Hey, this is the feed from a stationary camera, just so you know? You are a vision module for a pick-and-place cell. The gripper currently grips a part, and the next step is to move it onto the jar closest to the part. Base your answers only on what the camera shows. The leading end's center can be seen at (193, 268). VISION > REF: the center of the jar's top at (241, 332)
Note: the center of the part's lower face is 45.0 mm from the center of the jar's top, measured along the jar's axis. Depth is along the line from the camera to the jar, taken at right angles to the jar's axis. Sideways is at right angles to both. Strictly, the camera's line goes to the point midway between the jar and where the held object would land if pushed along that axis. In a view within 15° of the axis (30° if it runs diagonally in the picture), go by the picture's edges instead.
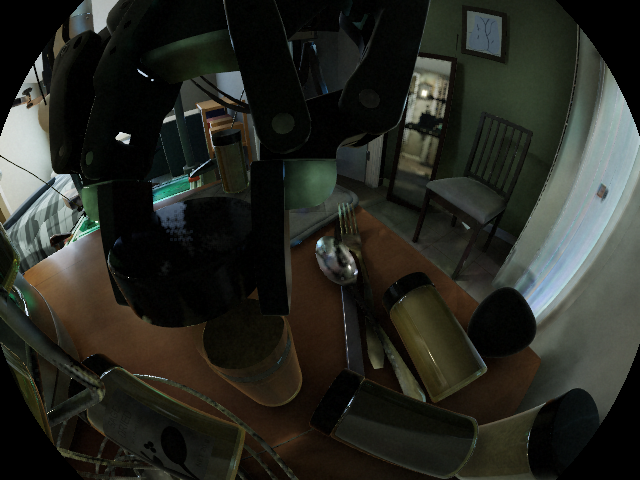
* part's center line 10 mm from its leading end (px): (183, 238)
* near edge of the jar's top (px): (265, 365)
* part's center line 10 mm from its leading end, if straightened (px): (180, 242)
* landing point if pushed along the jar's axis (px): (235, 337)

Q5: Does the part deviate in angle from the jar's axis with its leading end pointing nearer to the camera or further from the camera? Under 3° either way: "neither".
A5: nearer

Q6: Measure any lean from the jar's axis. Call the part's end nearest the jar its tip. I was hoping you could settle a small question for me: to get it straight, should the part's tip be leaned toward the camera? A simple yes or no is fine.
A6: No

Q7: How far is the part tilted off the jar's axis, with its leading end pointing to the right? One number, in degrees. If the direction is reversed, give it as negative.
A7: -7

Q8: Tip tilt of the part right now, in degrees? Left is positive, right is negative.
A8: +7°

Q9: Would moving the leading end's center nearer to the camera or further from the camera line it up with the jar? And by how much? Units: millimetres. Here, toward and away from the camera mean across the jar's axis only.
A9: further, 0.4 mm
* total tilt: 10°
